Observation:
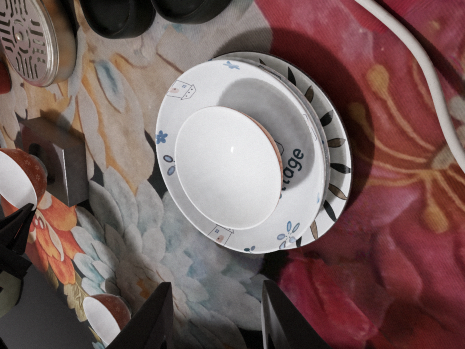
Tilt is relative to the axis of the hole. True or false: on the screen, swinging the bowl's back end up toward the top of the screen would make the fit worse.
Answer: False
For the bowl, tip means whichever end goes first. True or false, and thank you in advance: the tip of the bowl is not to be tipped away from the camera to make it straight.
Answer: True
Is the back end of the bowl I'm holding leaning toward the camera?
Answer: Yes.
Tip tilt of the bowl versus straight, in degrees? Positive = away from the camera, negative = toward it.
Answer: +5°
